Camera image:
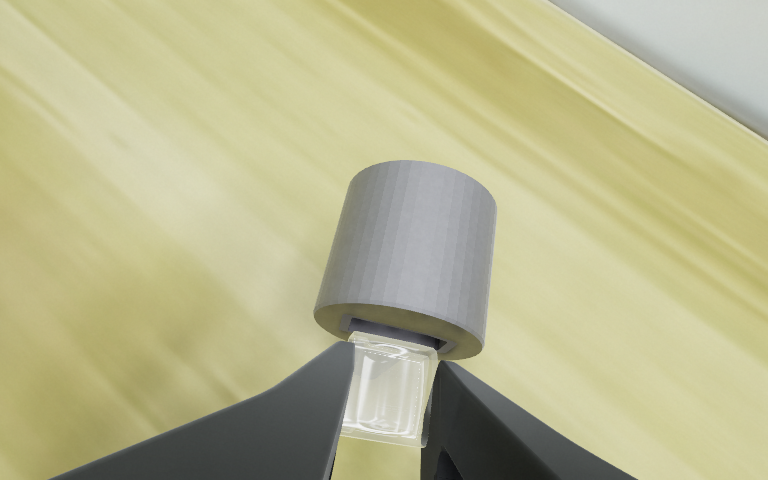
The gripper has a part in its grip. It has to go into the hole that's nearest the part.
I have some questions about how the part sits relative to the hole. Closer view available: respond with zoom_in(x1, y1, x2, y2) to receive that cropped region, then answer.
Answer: zoom_in(310, 280, 500, 470)
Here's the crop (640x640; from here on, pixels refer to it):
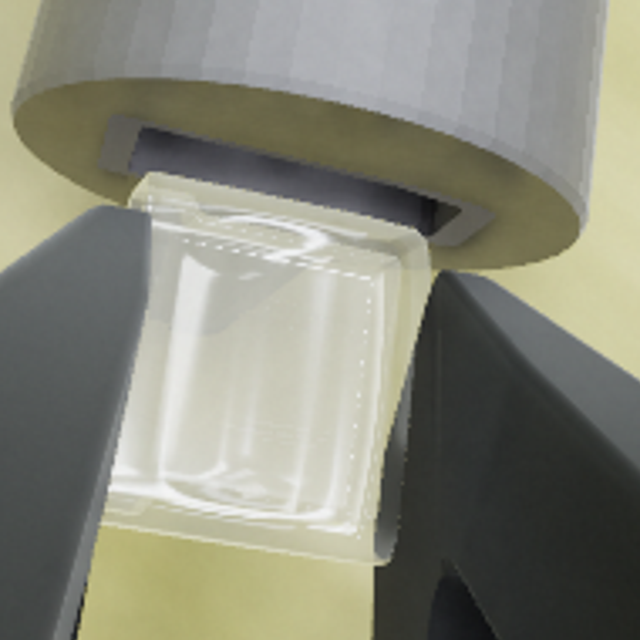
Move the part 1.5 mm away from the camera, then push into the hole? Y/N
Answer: No. Tilt the part's tail end 3° left, pivoting on its leading end. Turn it 5° counterclockwise, as seen from its tail end. Then make that move, and guide it straight in.
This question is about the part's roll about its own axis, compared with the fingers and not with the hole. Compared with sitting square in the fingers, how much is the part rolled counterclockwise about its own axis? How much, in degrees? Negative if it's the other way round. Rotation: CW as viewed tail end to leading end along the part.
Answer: -6
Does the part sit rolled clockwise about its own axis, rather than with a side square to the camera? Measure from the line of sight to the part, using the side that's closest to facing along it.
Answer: yes
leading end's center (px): (280, 208)
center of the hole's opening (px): (291, 186)
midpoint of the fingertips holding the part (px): (267, 349)
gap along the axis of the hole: 1.7 mm
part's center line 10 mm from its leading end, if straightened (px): (243, 399)
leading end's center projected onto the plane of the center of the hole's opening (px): (285, 177)
